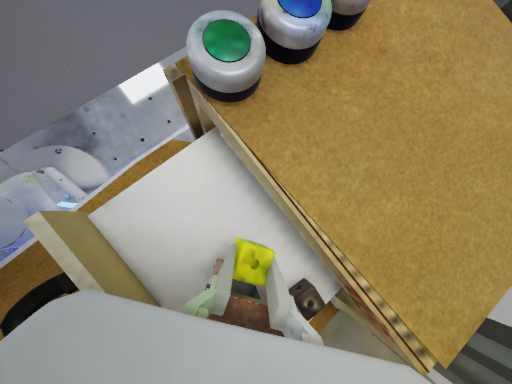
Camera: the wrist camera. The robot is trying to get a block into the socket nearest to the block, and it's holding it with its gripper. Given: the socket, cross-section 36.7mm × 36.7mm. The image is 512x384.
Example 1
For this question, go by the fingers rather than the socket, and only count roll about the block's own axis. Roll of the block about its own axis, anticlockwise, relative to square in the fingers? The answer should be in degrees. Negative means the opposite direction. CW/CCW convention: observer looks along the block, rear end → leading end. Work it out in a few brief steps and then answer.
Across its leading end, its midline runs from [228, 273] to [258, 280]
Square in the fingers, that would run from [227, 272] to [259, 282]
So it's rolled about 12° anticlockwise
Final answer: 12

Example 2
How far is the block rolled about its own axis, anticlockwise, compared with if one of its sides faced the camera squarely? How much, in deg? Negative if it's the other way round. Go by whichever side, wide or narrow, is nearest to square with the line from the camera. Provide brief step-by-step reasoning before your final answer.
Across its leading end, its midline runs from [228, 273] to [258, 280]
Square to the camera, that would run from [227, 271] to [259, 283]
So it's rolled about 22° anticlockwise
Final answer: 22

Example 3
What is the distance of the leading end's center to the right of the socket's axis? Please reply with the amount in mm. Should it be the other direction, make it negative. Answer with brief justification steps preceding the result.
Leading end at [243, 277], socket at [240, 287]
Gap along the axis ≈ 9.7 mm
Pushed straight in, it lands at [240, 287]
Its miss has a component of 0.3 px to the left
Scale that way ≈ 1.01 px/mm
Offset = 0.3 / 1.01 = 0.3 mm
Final answer: -0.3

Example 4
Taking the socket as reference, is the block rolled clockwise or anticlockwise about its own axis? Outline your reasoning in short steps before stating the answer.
Across its leading end, its midline runs from [228, 273] to [258, 280]
Matched to the socket, that would run from [227, 272] to [259, 282]
So it's rolled about 12° anticlockwise
Final answer: anticlockwise

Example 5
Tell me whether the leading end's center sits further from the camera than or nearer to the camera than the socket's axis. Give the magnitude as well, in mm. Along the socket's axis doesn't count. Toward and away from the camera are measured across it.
Can't tell exactly from this view: probably between 3.0 mm nearer and 10.0 mm further. I'd look again from closer, or from another side.
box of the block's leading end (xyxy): [224, 267, 264, 287]
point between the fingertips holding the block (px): [250, 256]
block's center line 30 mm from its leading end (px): [253, 247]
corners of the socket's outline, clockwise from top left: [223, 276], [255, 285], [261, 300], [222, 289]
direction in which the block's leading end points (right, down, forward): [-0.32, 0.93, -0.18]
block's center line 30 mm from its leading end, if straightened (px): [253, 247]
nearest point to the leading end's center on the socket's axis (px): [243, 277]
